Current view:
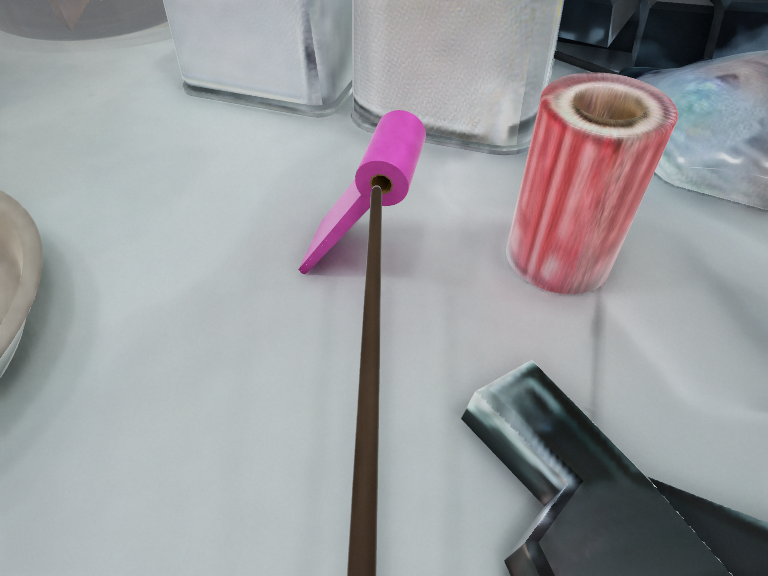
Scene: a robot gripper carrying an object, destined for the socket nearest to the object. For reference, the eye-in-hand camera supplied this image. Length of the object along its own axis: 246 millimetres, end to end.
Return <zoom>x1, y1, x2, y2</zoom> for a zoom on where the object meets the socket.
<zoom>300, 120, 430, 250</zoom>
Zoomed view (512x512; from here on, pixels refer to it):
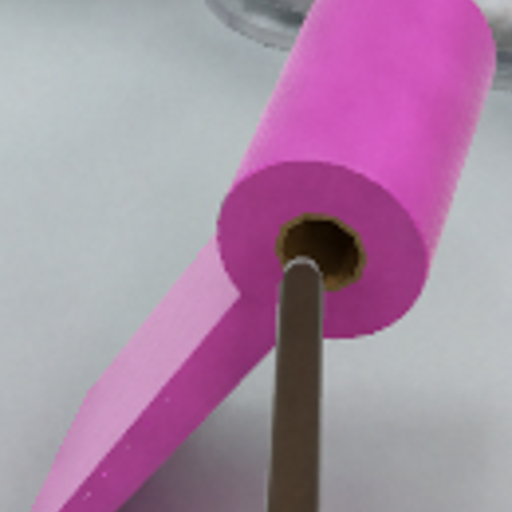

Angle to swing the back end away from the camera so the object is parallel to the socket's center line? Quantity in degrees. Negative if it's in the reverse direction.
-2

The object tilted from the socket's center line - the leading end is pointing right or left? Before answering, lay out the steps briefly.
Leading end at (302, 270)
20 mm back along its center line: (296, 426)
If it were straight, that would be at (249, 404)
The difference has a component of 51.8 px right
At about 11.36 px/mm, that's 51.8 / 11.36 = 4.6 mm
Its back end leans asin(4.6 / 20) = 13° that way, so its leading end points left
Answer: Left

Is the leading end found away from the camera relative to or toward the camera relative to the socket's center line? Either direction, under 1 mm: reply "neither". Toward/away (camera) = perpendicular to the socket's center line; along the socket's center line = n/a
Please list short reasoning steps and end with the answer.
Leading end at (302, 270), socket at (320, 252)
Gap along the axis ≈ 8.2 mm
Pushed straight in, it lands at (321, 220)
Its miss has a component of 30.4 px toward the camera
Scale that way ≈ 8.25 px/mm
Offset = 30.4 / 8.25 = 3.7 mm
Answer: Toward

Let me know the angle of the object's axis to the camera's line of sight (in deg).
43

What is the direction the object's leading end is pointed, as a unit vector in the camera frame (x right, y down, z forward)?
[0.02, -0.80, 0.60]

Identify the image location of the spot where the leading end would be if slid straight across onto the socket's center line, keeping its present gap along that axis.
(301, 302)

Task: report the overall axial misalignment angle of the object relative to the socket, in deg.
13
